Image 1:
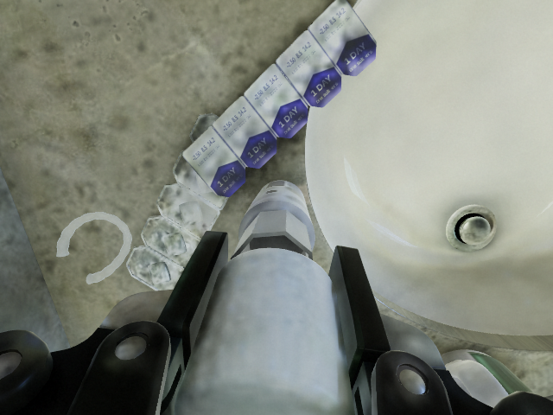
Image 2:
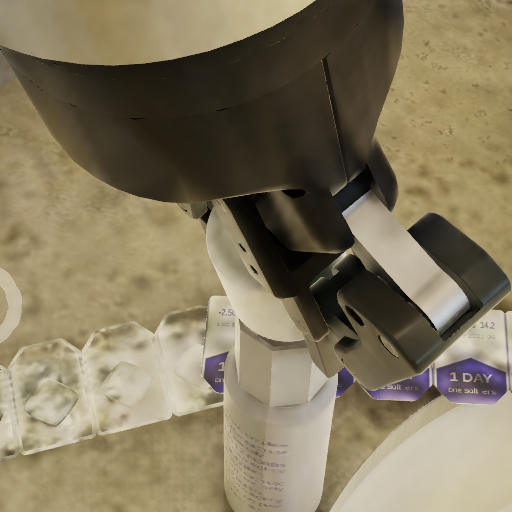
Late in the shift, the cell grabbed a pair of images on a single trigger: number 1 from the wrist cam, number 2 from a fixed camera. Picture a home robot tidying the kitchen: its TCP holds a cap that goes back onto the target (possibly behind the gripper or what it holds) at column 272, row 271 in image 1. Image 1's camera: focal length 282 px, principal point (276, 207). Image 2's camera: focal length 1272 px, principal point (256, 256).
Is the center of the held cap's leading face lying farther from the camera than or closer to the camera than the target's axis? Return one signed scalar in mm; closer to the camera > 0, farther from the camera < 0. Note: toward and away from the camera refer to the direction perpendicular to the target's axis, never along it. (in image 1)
0

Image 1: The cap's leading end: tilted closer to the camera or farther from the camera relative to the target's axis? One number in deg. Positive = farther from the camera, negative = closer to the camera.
-15

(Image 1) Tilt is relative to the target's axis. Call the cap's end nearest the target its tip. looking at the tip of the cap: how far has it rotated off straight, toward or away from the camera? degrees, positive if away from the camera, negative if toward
-15°

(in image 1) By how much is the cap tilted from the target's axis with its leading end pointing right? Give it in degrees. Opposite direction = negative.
1

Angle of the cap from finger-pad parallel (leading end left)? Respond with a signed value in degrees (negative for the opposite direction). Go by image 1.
-1

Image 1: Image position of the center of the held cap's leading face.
(275, 292)

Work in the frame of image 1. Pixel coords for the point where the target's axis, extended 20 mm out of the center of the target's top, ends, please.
(268, 302)

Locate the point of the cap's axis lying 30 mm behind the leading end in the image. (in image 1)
(263, 399)

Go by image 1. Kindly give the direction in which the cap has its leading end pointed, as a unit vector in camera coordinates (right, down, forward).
[0.08, -0.45, 0.89]

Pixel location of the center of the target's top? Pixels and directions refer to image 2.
(285, 307)

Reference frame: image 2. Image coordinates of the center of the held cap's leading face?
(290, 285)

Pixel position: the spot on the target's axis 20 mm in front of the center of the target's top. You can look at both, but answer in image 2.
(288, 267)

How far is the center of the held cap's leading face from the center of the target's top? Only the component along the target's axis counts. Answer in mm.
13 mm

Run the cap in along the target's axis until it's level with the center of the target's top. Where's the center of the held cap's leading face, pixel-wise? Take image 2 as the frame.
(288, 311)

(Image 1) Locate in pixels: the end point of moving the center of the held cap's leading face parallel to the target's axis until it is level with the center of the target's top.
(277, 272)
